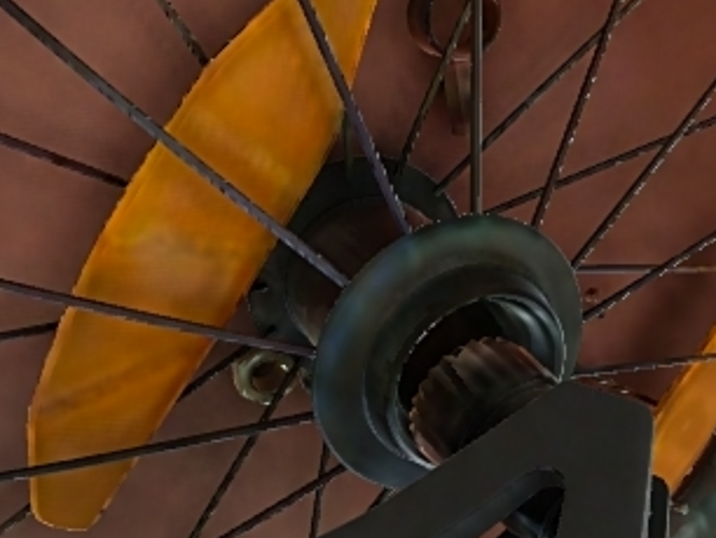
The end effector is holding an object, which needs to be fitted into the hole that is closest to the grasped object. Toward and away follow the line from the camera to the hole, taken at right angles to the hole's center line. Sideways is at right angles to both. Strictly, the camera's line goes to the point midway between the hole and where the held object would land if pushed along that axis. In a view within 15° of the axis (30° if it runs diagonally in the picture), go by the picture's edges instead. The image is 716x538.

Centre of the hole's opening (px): (482,384)
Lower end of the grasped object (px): (463,391)
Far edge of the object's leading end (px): (491,417)
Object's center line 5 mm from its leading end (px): (481,408)
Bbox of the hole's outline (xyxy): [397, 298, 557, 463]
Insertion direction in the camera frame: [-0.51, -0.33, 0.80]
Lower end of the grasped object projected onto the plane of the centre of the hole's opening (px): (441,369)
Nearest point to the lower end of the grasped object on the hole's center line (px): (505,405)
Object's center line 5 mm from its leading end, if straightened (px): (478,405)

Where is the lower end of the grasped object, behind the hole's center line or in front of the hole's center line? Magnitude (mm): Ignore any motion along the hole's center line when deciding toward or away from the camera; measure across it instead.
In front, 9 mm

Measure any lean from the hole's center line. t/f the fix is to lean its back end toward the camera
true

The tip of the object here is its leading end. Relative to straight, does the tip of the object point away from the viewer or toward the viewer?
toward
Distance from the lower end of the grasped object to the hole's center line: 10 mm
